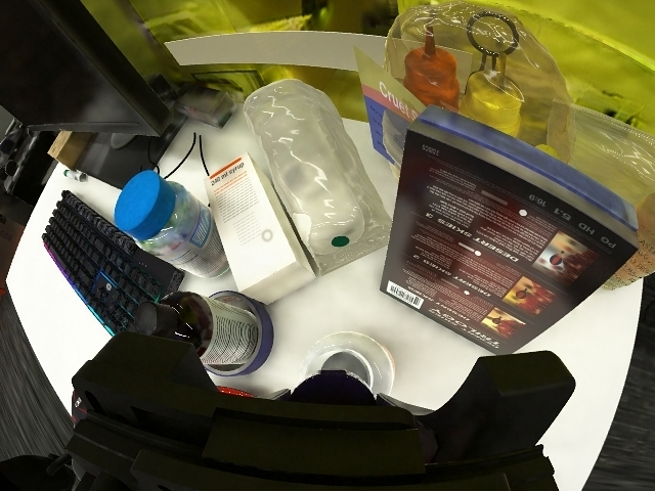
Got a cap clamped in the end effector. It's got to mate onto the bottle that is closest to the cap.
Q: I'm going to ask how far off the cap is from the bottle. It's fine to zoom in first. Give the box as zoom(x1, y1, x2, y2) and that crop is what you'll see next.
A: zoom(240, 310, 410, 480)
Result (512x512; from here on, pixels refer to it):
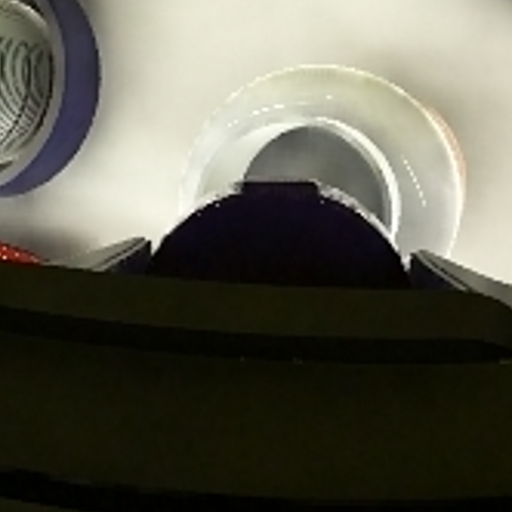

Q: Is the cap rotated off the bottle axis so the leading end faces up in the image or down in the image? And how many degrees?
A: 4.6° up

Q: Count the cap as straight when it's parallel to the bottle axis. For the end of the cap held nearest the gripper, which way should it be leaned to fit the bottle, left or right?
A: left

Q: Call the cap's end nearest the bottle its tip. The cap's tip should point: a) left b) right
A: b

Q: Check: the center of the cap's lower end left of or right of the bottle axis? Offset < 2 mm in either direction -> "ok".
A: ok

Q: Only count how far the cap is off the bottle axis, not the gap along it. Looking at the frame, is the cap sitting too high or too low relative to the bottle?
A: Too low

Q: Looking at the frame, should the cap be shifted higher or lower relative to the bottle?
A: Higher

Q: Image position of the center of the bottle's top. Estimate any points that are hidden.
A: (291, 213)

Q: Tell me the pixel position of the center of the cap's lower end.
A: (276, 300)

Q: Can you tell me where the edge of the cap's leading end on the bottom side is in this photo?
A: (276, 417)

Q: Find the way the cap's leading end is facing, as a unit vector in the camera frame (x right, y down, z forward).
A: [0.03, 0.27, 0.96]

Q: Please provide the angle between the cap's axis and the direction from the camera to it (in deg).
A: 14.9

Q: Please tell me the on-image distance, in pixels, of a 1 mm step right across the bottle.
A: 5.1

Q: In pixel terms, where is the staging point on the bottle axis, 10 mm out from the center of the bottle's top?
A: (279, 217)

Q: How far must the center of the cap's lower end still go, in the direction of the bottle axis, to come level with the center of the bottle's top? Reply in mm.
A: Hard to tell when looking along the axis: roughly 6 to 26 mm. A look from the side would settle it.

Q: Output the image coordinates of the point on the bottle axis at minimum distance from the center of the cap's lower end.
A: (275, 219)

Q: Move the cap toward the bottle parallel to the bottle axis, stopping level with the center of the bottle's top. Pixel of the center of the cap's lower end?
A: (292, 288)
